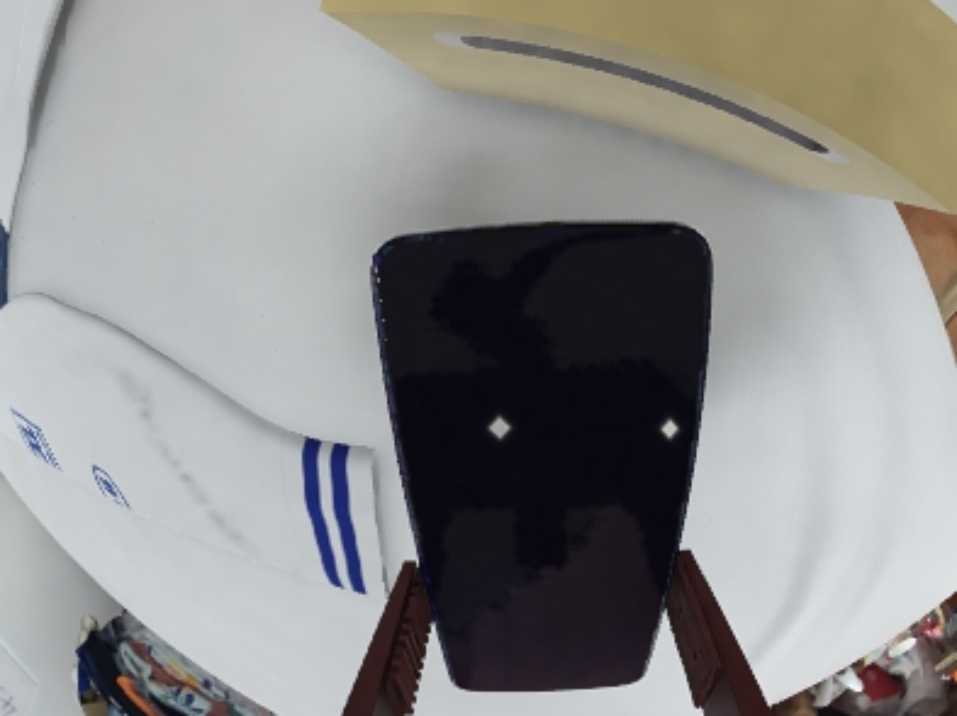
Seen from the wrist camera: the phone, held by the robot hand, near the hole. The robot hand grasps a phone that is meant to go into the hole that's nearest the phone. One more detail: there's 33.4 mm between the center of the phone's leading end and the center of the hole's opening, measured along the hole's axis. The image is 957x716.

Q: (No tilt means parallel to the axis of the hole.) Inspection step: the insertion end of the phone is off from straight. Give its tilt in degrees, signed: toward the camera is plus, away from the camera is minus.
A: -5°

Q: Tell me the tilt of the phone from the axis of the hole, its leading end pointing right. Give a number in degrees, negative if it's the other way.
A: -16

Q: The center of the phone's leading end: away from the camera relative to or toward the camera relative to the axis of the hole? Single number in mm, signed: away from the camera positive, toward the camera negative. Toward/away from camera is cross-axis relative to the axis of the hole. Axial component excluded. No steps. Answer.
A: 5

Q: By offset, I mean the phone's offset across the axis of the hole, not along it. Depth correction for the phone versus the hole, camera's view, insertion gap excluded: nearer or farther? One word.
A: nearer

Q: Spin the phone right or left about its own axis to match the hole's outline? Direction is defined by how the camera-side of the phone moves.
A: Left

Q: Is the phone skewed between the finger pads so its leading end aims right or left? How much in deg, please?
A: 0 degrees

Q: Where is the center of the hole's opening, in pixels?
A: (659, 81)

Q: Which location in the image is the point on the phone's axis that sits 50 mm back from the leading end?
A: (549, 440)

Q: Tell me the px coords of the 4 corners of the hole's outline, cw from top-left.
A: (456, 34), (835, 152), (813, 153), (466, 46)

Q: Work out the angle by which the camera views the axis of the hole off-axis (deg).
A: 74 degrees

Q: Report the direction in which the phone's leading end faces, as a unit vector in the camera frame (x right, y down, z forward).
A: [-0.06, -0.93, -0.35]

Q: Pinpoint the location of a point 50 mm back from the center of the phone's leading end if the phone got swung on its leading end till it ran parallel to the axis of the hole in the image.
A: (495, 423)

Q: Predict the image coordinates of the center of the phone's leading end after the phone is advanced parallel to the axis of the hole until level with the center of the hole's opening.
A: (577, 68)
